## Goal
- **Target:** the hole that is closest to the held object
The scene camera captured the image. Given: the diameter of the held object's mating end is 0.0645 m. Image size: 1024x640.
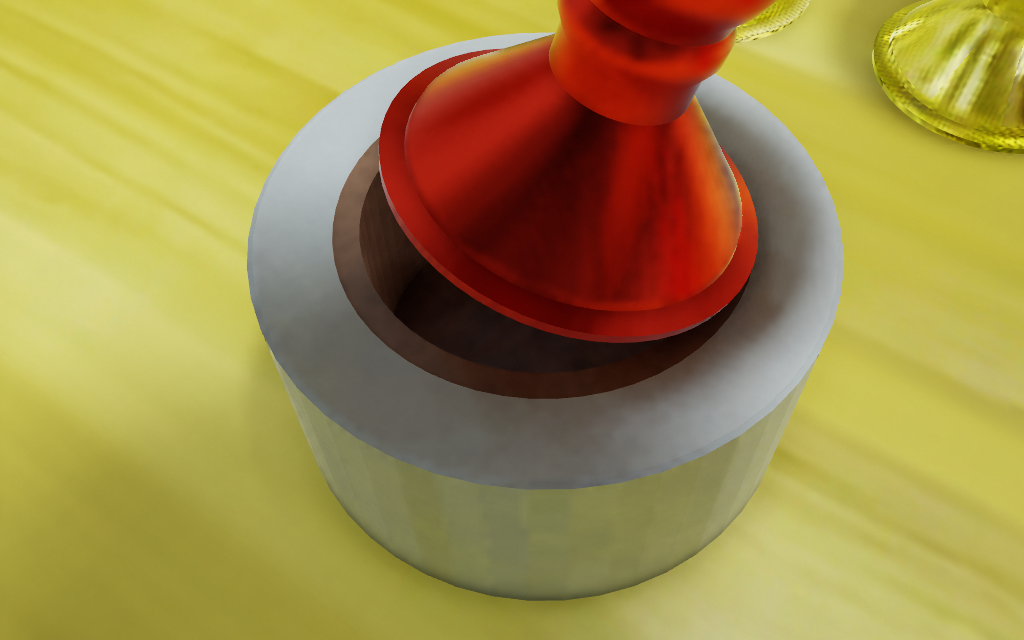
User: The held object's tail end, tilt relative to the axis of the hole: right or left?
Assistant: Right

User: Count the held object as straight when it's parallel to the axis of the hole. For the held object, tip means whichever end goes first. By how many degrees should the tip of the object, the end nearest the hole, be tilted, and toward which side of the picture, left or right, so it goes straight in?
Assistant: 16.1° to the right
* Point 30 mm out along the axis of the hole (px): [544, 85]
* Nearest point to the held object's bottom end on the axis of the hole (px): [543, 168]
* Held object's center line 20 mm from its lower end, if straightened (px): [576, 90]
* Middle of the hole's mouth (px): [542, 217]
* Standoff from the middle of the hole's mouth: 1.2 cm
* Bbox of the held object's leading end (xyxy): [377, 57, 752, 342]
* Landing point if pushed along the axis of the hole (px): [569, 233]
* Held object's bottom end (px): [571, 184]
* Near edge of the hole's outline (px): [536, 372]

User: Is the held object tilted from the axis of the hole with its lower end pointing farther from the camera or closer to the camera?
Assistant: Closer

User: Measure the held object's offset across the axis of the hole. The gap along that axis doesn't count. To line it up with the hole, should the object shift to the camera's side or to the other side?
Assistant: the other side

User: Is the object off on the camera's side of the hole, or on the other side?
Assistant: the camera's side
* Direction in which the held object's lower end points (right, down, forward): [-0.26, 0.59, 0.76]
